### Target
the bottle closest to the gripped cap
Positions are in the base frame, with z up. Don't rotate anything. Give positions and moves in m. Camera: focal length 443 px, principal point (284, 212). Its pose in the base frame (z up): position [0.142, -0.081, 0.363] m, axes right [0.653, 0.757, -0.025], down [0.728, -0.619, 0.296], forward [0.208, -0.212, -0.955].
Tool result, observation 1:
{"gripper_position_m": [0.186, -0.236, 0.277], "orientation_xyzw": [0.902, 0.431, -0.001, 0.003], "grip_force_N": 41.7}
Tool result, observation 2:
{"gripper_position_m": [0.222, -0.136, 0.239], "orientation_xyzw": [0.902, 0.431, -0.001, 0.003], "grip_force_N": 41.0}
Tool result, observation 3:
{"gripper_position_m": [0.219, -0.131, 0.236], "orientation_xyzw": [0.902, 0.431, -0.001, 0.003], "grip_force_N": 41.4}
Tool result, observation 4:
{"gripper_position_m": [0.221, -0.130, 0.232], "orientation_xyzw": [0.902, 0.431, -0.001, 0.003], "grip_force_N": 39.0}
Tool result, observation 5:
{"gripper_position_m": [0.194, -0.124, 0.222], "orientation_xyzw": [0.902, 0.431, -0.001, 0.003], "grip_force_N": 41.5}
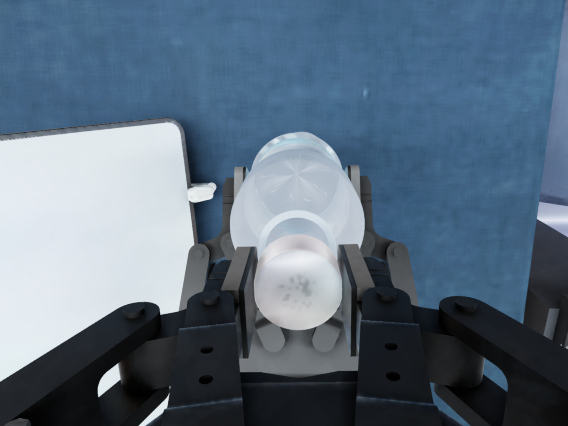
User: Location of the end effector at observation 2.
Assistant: [0.222, -0.136, 0.239]

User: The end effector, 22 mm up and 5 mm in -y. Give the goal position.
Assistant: [0.194, -0.129, 0.244]

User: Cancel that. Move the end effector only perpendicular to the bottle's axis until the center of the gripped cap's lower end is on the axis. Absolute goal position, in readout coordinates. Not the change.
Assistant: [0.192, -0.122, 0.222]
